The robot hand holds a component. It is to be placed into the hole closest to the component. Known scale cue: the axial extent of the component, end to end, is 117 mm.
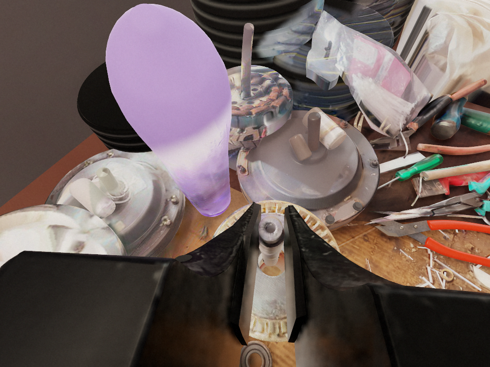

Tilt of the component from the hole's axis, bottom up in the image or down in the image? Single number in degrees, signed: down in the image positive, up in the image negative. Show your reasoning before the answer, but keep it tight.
Bottom at (270, 258)
50 mm back along its center line: (270, 249)
If it were straight, that would be at (270, 243)
The difference has a component of 6.5 px down in the image
At about 1.33 px/mm, that's 6.5 / 1.33 = 4.9 mm
Its back end leans asin(4.9 / 50) = 6° that way, so its bottom points up in the image
Answer: -6
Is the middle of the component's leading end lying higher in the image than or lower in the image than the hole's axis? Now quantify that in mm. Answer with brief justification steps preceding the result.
Bottom at (270, 258), hole at (272, 260)
Gap along the axis ≈ 1.7 mm
Pushed straight in, it lands at (270, 258)
Its miss has a component of 1.9 px up in the image
Scale that way ≈ 1.1 px/mm
Offset = 1.9 / 1.1 = 1.7 mm
Answer: Higher, 1.7 mm
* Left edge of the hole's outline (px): (257, 261)
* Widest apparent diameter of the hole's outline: 31 px
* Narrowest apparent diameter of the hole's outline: 29 px
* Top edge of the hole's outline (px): (271, 246)
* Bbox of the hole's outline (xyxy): [257, 246, 287, 276]
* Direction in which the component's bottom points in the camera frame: [0.10, 0.41, 0.91]
